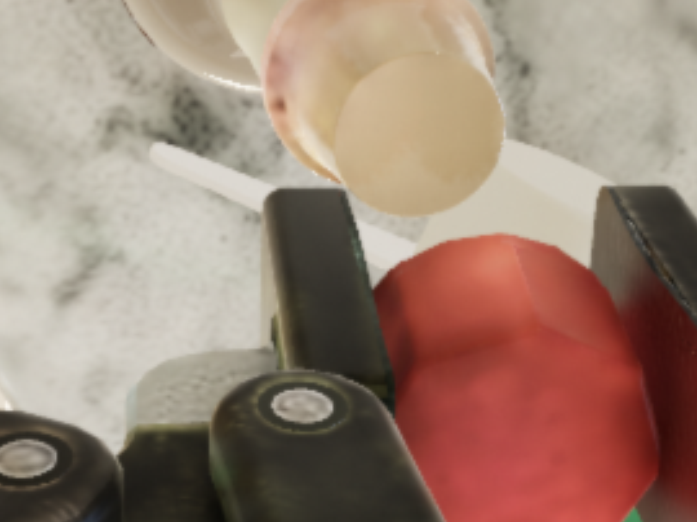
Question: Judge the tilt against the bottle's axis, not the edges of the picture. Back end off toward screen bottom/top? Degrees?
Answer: Toward screen bottom, 7.5°

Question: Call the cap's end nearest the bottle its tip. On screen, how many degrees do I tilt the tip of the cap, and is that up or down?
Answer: 7.5°, down

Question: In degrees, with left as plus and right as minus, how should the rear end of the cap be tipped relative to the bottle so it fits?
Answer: -4.8°

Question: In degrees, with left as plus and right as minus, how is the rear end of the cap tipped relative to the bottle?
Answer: +4.8°

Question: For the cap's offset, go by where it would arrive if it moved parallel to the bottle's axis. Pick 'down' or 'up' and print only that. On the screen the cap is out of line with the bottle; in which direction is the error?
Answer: down

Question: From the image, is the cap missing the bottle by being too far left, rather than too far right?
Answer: Yes
